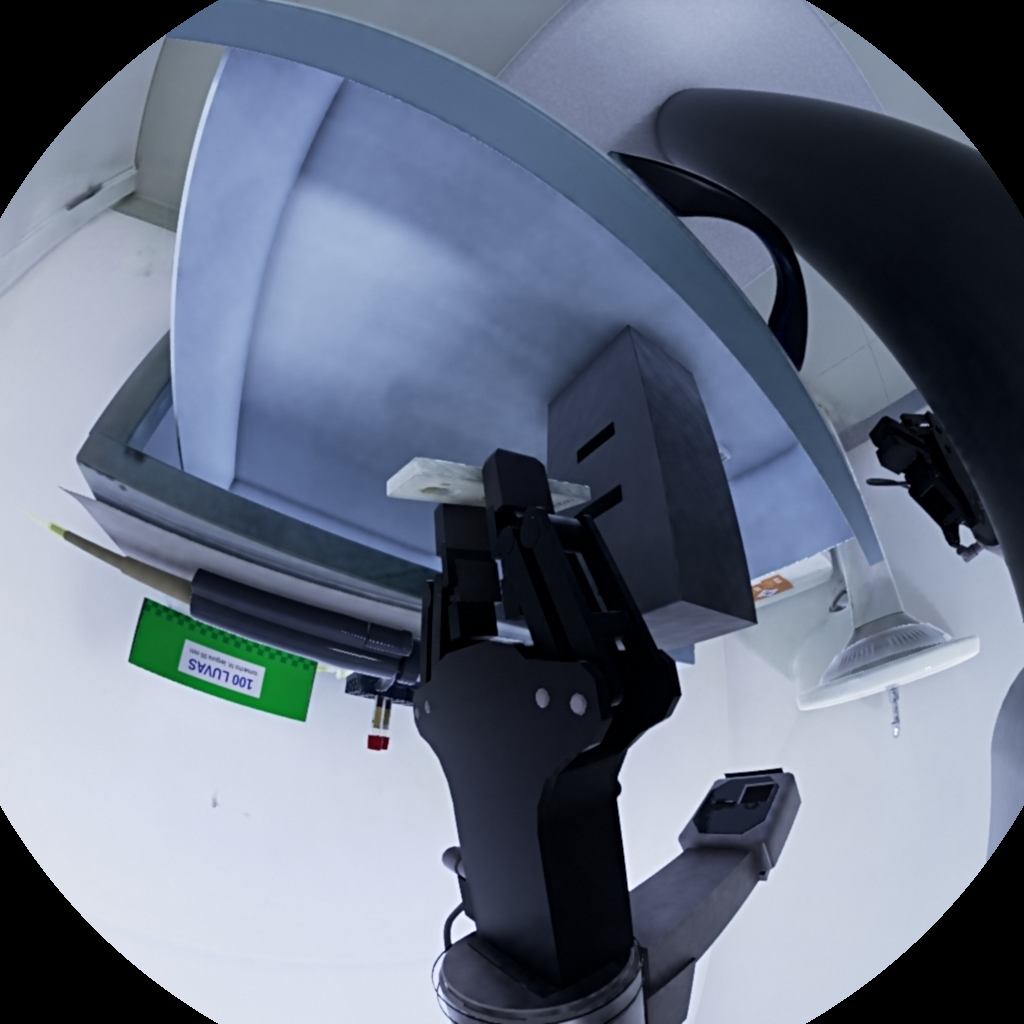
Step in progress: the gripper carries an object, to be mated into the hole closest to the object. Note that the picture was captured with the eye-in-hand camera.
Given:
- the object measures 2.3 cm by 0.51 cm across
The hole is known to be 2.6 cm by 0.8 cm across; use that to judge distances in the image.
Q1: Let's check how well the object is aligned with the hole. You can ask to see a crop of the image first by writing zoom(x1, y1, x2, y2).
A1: zoom(320, 320, 670, 670)
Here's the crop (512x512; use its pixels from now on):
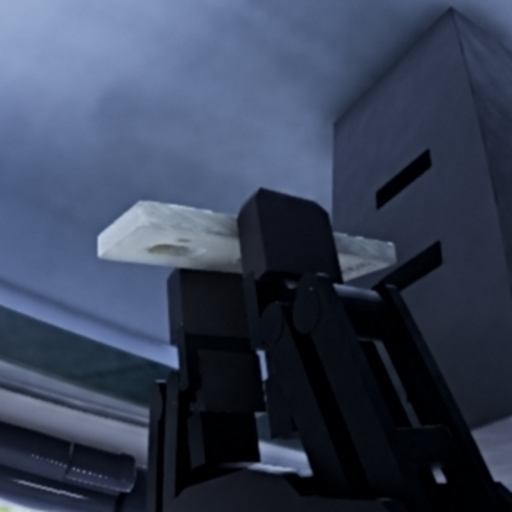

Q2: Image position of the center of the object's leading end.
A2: (365, 264)

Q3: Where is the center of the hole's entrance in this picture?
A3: (408, 273)

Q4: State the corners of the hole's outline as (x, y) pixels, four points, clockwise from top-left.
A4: (378, 280), (440, 238), (442, 264), (379, 304)

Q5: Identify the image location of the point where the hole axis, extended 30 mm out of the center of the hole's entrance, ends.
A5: (318, 233)

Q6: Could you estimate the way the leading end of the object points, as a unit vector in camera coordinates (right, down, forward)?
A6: [0.79, 0.08, 0.60]

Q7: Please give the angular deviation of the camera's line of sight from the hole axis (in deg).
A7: 55

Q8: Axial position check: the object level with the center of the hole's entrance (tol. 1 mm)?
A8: No

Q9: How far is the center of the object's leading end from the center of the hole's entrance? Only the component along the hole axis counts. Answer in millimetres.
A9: 14 mm

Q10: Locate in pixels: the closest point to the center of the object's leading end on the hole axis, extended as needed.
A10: (368, 255)

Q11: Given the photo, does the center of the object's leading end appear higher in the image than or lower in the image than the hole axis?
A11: Lower

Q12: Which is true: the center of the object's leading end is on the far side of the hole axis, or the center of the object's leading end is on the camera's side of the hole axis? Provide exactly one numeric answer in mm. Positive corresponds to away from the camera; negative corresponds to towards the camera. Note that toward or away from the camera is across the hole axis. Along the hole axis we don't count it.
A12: -1

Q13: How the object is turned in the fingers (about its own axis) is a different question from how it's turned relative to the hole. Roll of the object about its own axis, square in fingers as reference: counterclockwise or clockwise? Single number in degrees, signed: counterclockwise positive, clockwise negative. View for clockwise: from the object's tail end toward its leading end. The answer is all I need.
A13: -11

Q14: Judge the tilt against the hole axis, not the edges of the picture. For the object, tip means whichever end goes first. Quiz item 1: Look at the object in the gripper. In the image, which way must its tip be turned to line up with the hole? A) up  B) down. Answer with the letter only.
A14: B

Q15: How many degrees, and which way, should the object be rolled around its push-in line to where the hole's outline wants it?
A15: 11° counterclockwise.

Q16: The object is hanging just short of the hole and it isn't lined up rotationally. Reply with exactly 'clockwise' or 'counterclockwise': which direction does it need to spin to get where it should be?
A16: counterclockwise

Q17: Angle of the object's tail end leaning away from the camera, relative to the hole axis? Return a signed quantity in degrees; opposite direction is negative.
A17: -15
